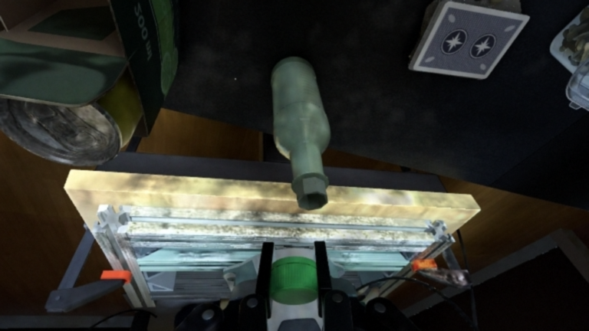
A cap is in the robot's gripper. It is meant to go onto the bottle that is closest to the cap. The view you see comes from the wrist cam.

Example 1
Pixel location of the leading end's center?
(294, 267)
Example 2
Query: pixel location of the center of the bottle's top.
(312, 201)
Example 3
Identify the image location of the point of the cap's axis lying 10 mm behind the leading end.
(294, 285)
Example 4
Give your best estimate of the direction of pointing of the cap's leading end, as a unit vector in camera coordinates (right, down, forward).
[-0.02, -0.70, 0.72]
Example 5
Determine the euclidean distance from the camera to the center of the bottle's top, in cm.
17.9 cm
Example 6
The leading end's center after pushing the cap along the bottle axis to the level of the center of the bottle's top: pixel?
(289, 206)
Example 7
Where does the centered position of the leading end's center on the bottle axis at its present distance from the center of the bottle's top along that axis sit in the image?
(322, 262)
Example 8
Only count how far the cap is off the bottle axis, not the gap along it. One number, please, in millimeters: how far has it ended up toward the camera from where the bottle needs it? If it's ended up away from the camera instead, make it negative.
-2.1 mm
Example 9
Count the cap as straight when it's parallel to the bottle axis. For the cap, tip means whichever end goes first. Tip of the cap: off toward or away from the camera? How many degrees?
Away, 3°
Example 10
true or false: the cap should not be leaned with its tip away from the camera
true
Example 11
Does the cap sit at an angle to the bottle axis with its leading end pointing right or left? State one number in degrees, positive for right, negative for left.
3
